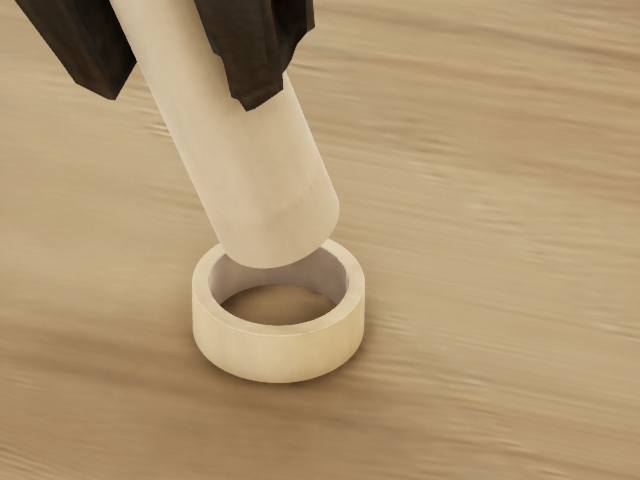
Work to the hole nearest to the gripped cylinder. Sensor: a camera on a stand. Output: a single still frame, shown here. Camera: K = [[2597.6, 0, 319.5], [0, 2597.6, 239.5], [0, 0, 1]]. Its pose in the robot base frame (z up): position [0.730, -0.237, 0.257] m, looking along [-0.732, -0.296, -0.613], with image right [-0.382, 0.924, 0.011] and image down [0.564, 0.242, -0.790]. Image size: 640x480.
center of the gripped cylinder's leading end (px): [279, 222]
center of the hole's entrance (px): [278, 280]
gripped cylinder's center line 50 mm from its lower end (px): [213, 68]
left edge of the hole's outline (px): [208, 280]
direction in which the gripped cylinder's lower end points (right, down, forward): [0.28, 0.67, 0.69]
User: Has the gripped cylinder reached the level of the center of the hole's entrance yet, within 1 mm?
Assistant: no
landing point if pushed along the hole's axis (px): [279, 280]
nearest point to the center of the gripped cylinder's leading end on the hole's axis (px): [278, 221]
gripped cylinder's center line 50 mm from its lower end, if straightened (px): [279, 41]
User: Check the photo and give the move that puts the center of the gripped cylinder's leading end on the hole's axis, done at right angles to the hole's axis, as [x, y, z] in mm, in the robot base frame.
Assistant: [0.1, -0.2, 0.0]
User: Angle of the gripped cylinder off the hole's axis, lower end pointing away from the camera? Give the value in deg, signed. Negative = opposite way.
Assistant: +8
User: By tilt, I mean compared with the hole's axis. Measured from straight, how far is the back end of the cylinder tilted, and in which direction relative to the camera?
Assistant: 8°, toward the camera
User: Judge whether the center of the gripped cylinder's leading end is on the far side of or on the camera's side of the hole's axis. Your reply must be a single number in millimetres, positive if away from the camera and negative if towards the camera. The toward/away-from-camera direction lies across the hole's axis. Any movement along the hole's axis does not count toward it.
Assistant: 0.0
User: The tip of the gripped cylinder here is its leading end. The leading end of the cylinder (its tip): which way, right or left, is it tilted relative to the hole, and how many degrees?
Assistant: Right, 17°
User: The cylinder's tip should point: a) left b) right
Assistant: a
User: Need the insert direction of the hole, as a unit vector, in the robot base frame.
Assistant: [0.00, 0.00, -1.00]
